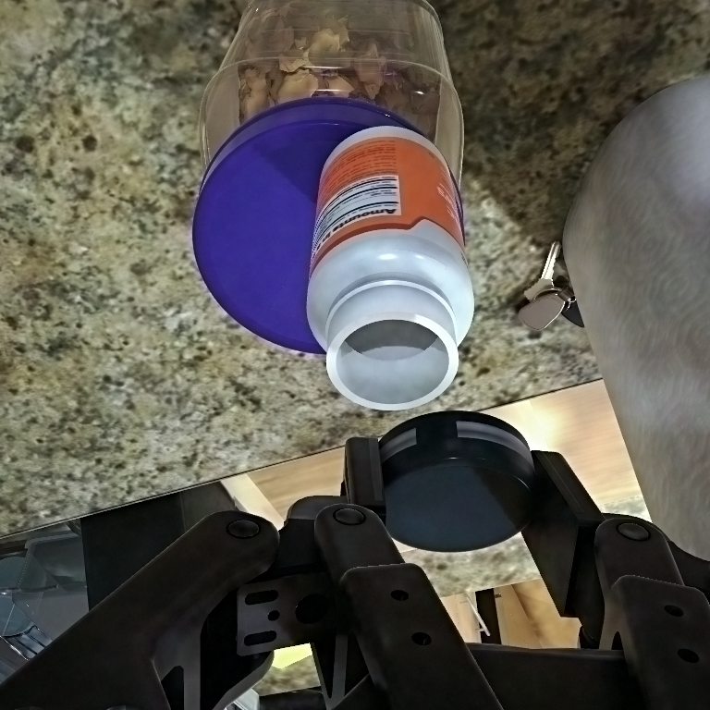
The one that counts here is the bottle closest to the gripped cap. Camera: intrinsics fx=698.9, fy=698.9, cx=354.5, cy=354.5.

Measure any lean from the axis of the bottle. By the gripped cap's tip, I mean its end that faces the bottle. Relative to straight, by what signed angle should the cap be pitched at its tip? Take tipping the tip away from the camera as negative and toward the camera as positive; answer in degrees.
-3°
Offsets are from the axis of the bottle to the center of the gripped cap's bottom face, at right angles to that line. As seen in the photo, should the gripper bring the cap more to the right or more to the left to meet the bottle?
It should bring it more to the left.
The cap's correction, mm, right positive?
-13 mm
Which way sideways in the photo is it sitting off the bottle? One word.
right
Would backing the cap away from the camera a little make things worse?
Yes
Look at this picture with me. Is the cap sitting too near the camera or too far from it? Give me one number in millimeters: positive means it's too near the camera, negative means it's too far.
-6 mm
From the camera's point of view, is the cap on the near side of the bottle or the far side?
The far side.
